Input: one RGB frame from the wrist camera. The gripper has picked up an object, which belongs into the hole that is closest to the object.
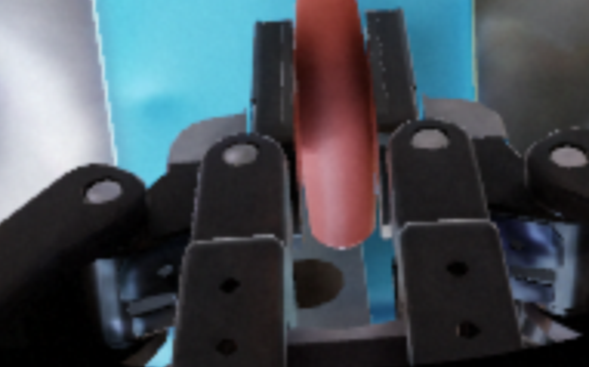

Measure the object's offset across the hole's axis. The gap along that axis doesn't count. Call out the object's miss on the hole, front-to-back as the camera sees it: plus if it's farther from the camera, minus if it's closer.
-3 mm
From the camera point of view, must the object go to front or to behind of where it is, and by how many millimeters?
To behind, 3 mm
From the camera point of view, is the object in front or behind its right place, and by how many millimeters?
In front, 3 mm
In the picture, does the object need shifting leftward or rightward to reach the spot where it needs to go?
It needs shifting leftward.
